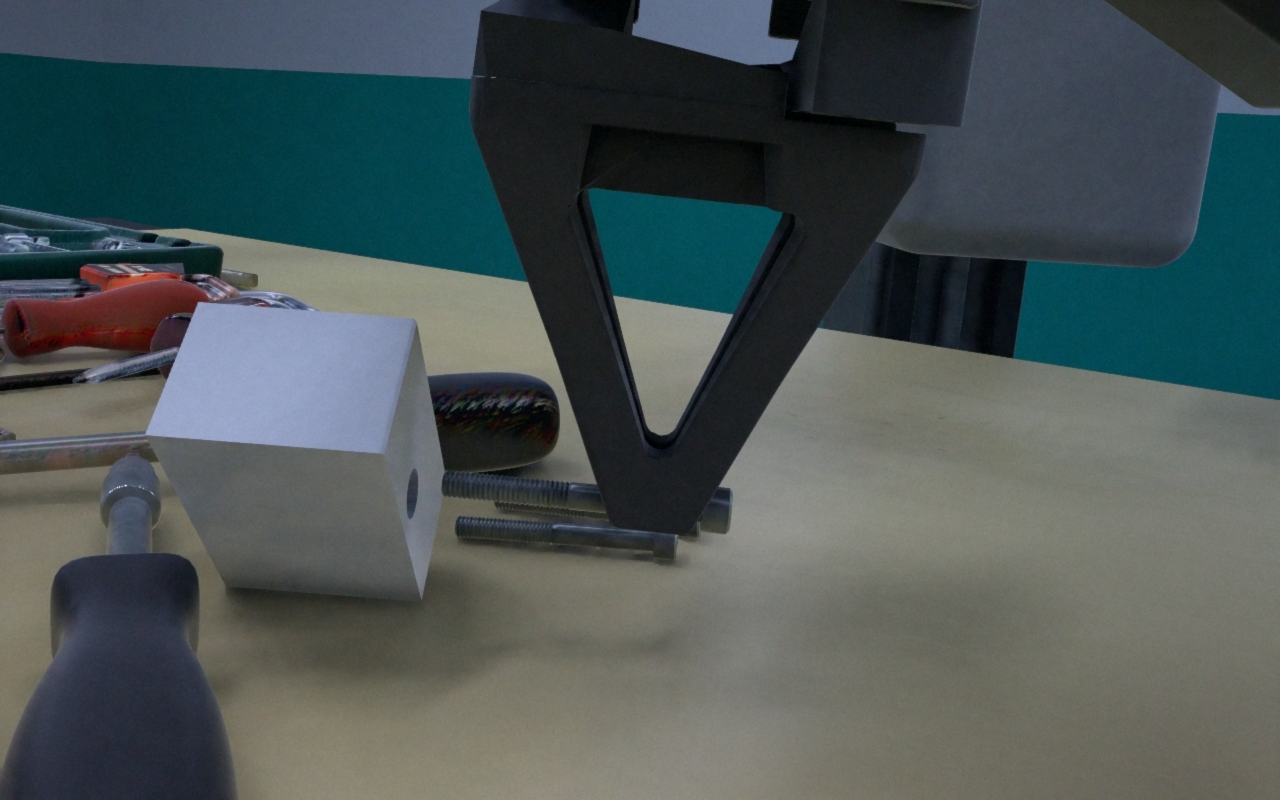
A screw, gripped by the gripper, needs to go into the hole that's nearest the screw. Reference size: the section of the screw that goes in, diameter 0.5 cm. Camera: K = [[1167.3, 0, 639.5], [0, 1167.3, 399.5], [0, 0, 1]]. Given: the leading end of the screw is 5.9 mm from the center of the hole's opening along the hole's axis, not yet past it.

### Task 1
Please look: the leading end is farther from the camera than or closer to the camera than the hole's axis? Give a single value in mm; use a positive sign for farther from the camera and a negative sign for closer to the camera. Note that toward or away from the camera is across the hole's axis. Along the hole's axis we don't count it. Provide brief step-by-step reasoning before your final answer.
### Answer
Leading end at (443, 483), hole at (412, 493)
Gap along the axis ≈ 5.9 mm
Pushed straight in, it lands at (411, 480)
Its miss has a component of 2.6 px closer to the camera
Scale that way ≈ 1.14 px/mm
Offset = 2.6 / 1.14 = 2.3 mm
Answer: -2.3
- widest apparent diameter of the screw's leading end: 28 px
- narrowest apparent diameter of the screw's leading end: 5 px
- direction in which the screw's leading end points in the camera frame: [-1.00, -0.10, 0.01]
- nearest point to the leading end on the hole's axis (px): (444, 496)
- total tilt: 1 degree
